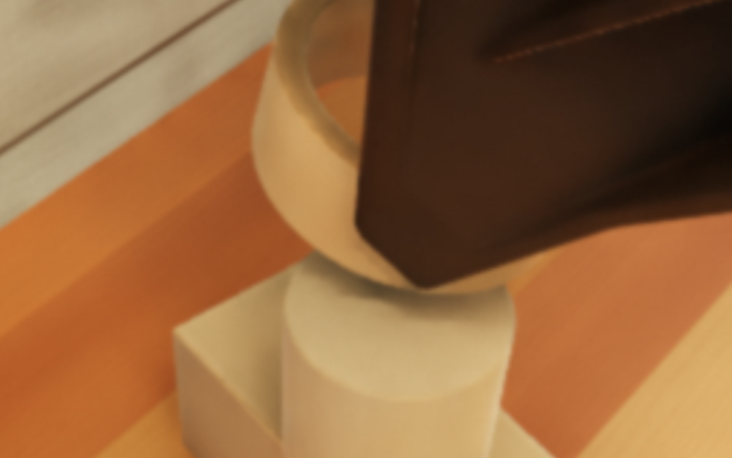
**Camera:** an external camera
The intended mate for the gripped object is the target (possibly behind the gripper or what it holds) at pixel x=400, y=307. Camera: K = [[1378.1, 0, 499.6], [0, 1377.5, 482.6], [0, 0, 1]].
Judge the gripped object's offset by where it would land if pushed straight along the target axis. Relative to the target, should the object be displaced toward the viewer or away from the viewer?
Toward the viewer

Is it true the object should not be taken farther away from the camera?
Yes

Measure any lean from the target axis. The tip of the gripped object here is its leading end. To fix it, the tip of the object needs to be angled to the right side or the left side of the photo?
It needs to be angled to the right side.
